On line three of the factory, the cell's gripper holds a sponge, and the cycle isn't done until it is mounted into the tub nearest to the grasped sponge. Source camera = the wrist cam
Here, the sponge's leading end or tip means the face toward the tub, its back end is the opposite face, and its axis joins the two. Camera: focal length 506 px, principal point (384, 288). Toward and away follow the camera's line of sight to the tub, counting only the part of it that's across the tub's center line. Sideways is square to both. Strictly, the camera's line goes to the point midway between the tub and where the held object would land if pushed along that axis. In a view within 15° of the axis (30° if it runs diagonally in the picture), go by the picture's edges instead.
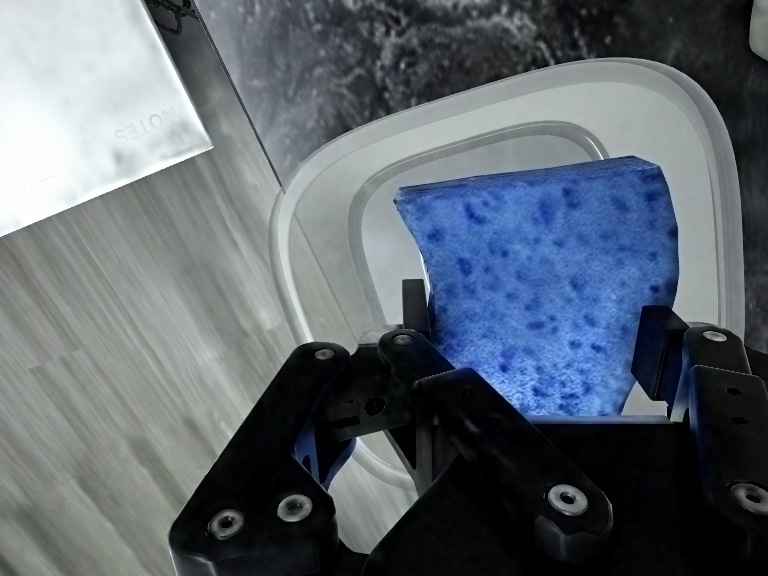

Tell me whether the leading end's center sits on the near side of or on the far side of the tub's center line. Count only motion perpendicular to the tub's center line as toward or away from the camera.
near side
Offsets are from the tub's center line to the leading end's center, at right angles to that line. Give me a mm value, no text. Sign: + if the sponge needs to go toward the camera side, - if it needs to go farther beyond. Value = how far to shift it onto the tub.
-8
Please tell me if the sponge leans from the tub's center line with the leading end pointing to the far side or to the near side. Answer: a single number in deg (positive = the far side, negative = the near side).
-0.5
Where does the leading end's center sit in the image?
(516, 339)
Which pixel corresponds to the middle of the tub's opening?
(507, 314)
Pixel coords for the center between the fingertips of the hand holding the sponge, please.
(511, 300)
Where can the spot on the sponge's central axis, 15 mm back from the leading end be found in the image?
(524, 363)
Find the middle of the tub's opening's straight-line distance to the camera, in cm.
21.4 cm
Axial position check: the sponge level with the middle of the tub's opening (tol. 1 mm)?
no
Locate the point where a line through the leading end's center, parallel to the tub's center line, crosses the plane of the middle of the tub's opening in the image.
(500, 297)
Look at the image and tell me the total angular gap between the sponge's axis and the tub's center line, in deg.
0.7
